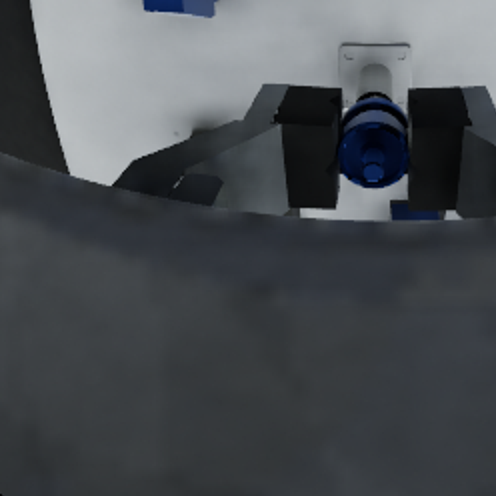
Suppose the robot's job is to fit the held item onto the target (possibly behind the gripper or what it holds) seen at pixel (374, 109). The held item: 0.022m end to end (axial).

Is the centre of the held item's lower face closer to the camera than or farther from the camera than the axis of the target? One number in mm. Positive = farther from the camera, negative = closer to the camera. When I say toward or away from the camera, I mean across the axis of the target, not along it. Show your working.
Leading end at (375, 129), target at (374, 109)
Gap along the axis ≈ 5.9 mm
Pushed straight on, it lands at (375, 115)
Its miss has a component of 6.4 px farther from the camera
Scale that way ≈ 3.87 px/mm
Offset = 6.4 / 3.87 = 1.7 mm
Answer: 1.7
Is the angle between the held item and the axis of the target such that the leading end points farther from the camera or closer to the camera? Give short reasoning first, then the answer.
Leading end at (375, 129)
20 mm back along its center line: (372, 167)
If it were straight, that would be at (373, 189)
The difference has a component of 20.1 px closer to the camera
At about 4.43 px/mm, that's 20.1 / 4.43 = 4.5 mm
Its back end leans asin(4.5 / 20) = 13° that way, so its leading end points farther from the camera
Answer: Farther
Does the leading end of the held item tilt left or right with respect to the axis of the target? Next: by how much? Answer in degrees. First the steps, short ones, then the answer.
Leading end at (375, 129)
20 mm back along its center line: (372, 167)
If it were straight, that would be at (373, 189)
The difference has a component of 1.7 px left
At about 5.95 px/mm, that's 1.7 / 5.95 = 0.3 mm
Its back end leans asin(0.3 / 20) = 1° that way, so its leading end points right
Answer: 1° right
